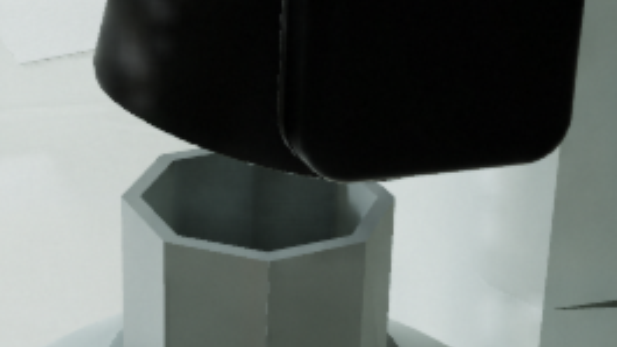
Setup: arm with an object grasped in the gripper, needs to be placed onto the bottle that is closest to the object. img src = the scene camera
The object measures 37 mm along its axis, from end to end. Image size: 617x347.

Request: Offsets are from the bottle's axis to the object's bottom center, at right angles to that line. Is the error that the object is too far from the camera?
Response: No

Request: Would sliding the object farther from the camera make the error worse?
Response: No

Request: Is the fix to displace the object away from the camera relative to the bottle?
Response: Yes

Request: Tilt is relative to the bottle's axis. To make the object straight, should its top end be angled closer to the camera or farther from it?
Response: It should be angled closer to the camera.

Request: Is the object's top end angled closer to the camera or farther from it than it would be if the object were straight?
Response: It's angled farther from the camera.

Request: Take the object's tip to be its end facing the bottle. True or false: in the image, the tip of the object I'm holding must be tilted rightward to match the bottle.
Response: True

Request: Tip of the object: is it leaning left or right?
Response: Left.
